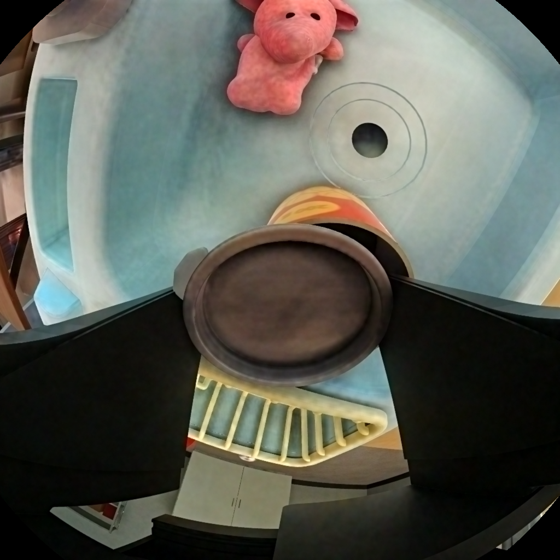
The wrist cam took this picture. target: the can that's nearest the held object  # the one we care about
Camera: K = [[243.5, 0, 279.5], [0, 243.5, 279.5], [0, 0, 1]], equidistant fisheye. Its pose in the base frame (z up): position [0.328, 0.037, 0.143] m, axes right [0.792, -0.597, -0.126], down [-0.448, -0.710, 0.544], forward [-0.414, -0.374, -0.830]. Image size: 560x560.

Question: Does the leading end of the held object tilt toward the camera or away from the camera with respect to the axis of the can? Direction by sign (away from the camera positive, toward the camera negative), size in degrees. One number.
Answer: +1
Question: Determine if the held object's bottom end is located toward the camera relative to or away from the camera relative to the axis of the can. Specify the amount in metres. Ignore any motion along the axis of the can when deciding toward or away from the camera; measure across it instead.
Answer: Away, 0.0005 m
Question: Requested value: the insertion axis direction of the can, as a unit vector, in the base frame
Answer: [0.00, 0.00, -1.00]
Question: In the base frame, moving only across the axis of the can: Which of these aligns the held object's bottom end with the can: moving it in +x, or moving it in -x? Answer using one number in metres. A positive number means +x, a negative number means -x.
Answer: +0.0110
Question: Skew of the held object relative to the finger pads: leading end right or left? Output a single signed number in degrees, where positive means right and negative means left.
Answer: -1
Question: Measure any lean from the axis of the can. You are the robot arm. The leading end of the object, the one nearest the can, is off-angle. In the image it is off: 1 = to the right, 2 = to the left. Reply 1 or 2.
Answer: 2
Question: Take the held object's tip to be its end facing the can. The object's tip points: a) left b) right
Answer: a
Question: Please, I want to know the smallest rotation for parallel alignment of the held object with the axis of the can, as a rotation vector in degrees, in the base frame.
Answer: [-4, -7, 0]
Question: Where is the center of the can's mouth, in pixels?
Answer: [327, 304]
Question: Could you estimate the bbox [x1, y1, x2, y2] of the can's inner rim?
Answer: [243, 222, 409, 357]
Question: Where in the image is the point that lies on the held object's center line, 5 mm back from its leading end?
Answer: [288, 322]
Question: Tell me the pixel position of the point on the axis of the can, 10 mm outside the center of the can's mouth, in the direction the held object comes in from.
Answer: [328, 324]
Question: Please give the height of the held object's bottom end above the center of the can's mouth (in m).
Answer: 0.0044 m
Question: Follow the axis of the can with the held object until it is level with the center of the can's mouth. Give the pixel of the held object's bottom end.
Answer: [289, 304]
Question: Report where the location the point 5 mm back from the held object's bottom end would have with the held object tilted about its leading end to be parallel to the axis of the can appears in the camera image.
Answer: [286, 322]
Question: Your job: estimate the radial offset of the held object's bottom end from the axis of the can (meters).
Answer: 0.0131 m
